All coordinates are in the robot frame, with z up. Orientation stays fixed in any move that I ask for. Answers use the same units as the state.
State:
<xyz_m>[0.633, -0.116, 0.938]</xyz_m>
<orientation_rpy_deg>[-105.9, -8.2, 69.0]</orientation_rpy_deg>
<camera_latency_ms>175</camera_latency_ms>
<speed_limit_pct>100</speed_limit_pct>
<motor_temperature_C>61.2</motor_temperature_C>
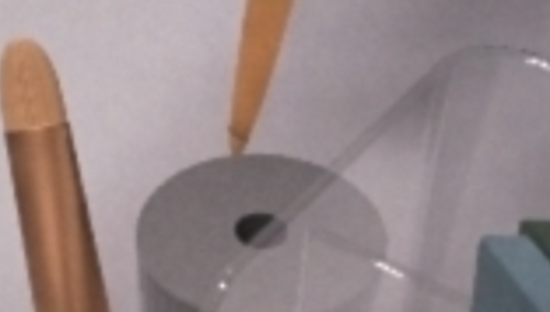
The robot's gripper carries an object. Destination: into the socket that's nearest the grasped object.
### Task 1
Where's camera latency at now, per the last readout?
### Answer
175 ms
